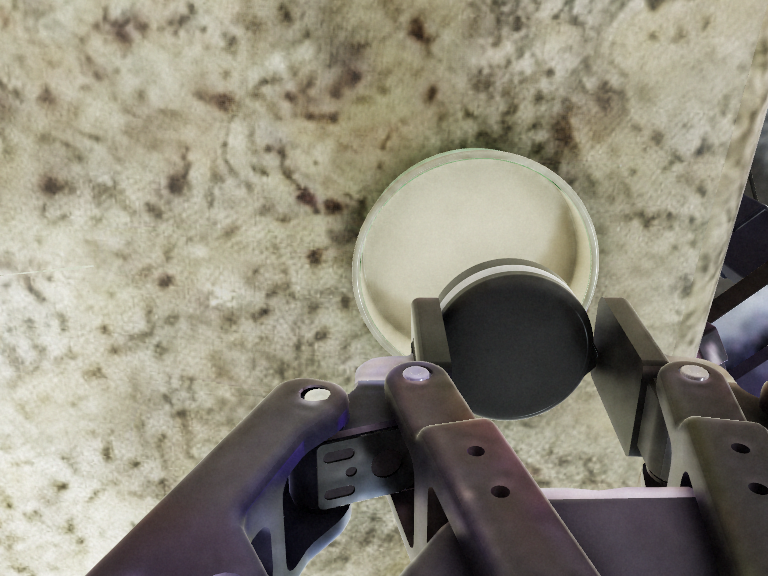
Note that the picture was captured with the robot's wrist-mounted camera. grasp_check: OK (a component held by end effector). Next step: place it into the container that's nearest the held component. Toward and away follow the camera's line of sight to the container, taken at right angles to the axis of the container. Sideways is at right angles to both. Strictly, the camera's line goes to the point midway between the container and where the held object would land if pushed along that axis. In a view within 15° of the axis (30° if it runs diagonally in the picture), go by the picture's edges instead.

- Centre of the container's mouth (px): (475, 274)
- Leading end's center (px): (503, 329)
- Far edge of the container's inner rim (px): (513, 369)
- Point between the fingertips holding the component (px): (510, 332)
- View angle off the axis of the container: 23°
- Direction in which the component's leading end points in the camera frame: [-0.02, -0.37, 0.93]
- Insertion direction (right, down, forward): [-0.01, -0.38, 0.93]
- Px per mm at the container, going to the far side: 3.1
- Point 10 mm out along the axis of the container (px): (480, 287)

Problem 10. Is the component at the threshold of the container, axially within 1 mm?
No
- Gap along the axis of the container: 29.0 mm
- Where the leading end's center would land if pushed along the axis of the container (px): (486, 287)

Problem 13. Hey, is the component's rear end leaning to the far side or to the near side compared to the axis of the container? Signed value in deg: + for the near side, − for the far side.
0

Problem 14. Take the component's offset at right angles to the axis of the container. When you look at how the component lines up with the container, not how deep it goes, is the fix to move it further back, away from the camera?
No

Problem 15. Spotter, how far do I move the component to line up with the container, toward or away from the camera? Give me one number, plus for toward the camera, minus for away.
+5.3 mm
